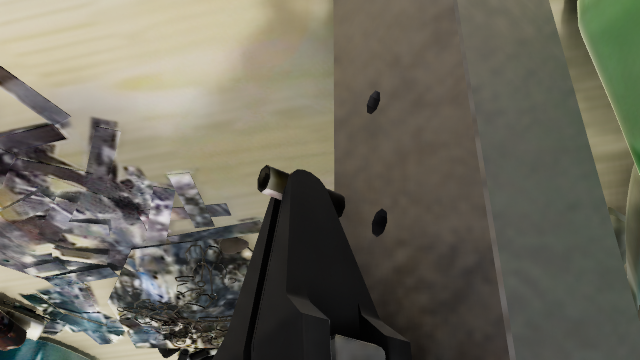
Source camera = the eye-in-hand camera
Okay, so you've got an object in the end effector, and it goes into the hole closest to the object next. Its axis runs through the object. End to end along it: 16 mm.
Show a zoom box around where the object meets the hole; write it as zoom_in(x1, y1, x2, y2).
zoom_in(210, 90, 440, 320)
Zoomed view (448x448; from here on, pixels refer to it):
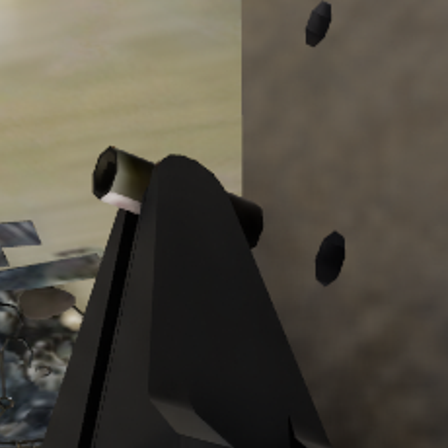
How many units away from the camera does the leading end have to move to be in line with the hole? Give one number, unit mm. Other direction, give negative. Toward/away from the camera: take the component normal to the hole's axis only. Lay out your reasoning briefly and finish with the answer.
Leading end at (249, 227), hole at (330, 258)
Gap along the axis ≈ 11.2 mm
Pushed straight in, it lands at (342, 263)
Its miss has a component of 13.8 px toward the camera
Scale that way ≈ 5.32 px/mm
Offset = 13.8 / 5.32 = 2.6 mm
Answer: 2.6
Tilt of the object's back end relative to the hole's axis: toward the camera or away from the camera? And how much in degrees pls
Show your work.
Leading end at (249, 227)
10 mm back along its center line: (163, 195)
If it were straight, that would be at (160, 192)
The difference has a component of 3.7 px toward the camera
At about 4.47 px/mm, that's 3.7 / 4.47 = 0.8 mm
Its back end leans asin(0.8 / 10) = 5° that way, so its leading end points away from the camera
Answer: toward, 5 degrees
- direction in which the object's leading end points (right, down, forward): [0.80, 0.32, 0.51]
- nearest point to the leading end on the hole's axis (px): (238, 222)
